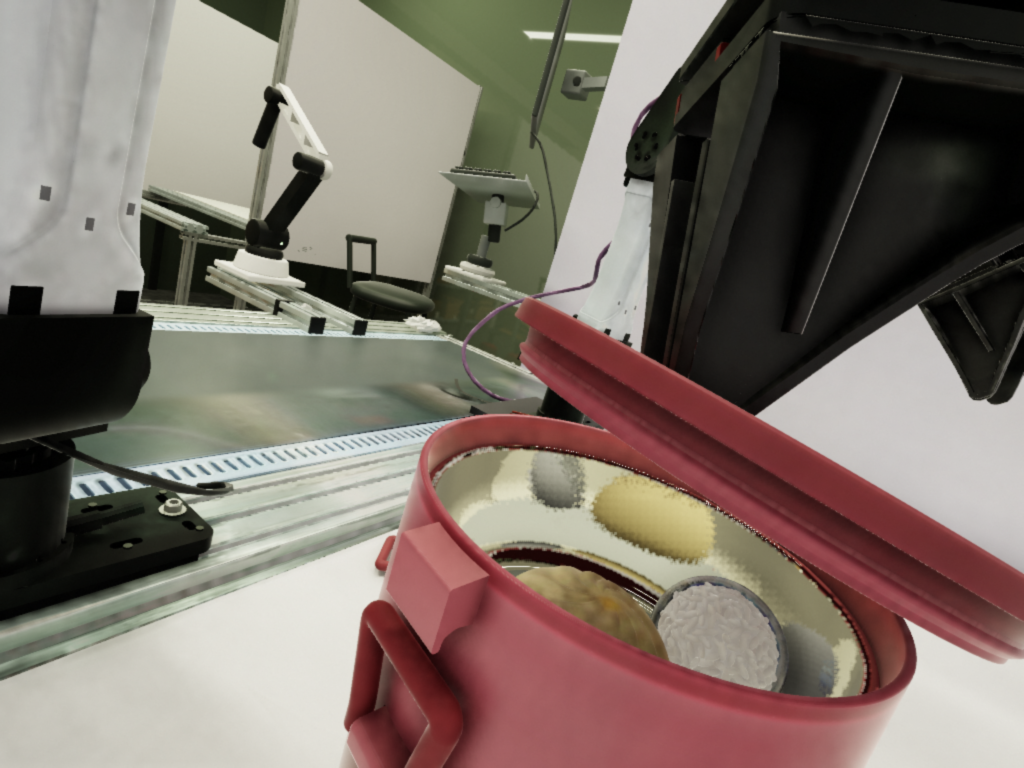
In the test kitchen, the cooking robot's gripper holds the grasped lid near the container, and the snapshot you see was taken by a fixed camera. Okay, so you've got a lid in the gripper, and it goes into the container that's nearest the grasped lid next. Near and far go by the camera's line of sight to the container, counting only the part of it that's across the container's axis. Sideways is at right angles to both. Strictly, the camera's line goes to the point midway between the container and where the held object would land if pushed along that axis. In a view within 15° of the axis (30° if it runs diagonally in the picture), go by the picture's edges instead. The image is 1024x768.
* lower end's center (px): (721, 477)
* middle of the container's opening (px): (648, 507)
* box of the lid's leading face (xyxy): [520, 356, 1002, 665]
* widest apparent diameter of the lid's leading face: 573 px
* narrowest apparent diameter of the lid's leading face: 38 px
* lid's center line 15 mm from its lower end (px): (750, 432)
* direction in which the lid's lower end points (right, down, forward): [-0.51, 0.85, 0.12]
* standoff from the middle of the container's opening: 20 mm
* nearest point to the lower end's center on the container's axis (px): (671, 450)
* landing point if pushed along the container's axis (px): (695, 537)
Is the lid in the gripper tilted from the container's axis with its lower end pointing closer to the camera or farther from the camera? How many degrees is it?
closer, 11°
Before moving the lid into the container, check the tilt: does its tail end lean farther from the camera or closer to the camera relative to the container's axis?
farther
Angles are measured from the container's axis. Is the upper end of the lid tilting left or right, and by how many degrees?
Right, 10 degrees
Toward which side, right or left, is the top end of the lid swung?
right
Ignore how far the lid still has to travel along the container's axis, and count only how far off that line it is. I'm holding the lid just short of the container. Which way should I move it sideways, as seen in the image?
Left.
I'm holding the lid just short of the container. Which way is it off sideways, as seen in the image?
Right.
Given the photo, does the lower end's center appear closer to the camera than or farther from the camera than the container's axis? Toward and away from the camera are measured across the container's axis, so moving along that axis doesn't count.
closer
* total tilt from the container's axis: 15°
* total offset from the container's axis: 17 mm
